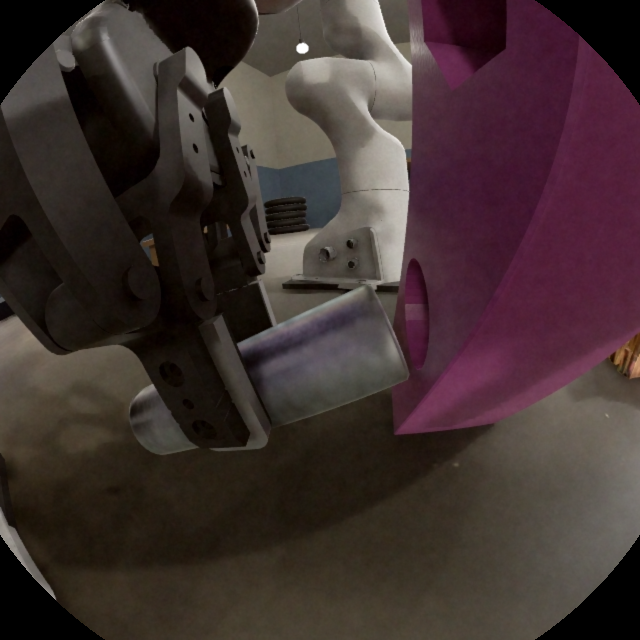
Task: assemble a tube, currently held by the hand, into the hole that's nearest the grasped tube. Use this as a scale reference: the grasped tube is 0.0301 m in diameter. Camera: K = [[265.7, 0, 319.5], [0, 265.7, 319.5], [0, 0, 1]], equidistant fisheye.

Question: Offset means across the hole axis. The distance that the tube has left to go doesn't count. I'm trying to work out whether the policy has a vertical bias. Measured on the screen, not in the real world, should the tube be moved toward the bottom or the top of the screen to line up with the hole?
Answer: Top

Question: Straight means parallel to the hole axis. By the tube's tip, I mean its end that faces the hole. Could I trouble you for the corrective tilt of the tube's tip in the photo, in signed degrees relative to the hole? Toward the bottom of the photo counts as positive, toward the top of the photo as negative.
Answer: +21°

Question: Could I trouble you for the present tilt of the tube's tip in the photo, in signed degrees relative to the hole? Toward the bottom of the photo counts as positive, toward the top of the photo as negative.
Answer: -21°

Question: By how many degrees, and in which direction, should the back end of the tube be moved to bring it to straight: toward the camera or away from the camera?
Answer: 3°, toward the camera
